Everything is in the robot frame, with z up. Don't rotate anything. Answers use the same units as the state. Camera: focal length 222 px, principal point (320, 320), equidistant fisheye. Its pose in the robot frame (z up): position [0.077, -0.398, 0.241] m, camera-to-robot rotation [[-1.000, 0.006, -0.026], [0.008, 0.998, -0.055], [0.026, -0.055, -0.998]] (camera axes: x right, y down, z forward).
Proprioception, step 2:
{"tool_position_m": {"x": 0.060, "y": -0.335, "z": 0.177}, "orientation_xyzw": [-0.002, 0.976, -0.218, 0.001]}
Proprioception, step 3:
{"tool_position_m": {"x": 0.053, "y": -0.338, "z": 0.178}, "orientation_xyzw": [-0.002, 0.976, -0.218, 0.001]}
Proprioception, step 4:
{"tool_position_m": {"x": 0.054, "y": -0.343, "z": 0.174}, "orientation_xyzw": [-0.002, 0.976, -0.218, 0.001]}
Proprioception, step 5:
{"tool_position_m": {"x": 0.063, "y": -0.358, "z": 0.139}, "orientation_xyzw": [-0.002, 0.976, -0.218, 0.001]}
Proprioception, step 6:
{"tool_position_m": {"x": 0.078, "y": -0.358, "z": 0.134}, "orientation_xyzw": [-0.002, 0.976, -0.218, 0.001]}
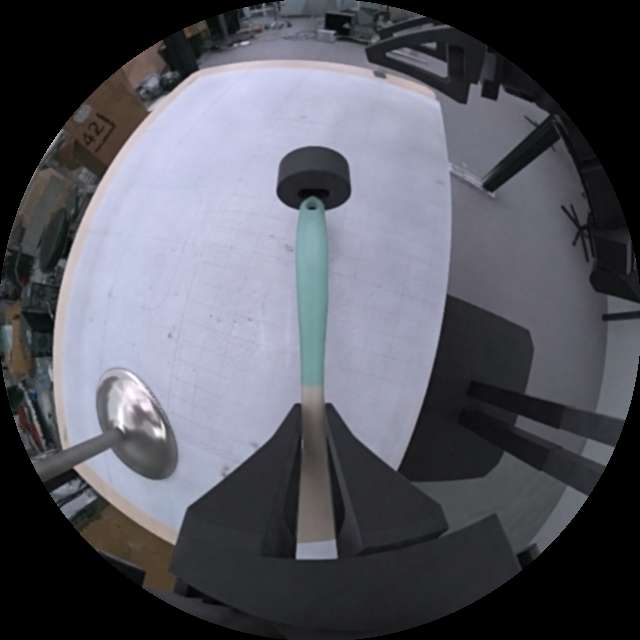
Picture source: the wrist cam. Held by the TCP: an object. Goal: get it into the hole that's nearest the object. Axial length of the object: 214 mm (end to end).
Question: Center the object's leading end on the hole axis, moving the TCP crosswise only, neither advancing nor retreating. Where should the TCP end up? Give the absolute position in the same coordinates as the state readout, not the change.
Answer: {"x": 0.077, "y": -0.358, "z": 0.134}
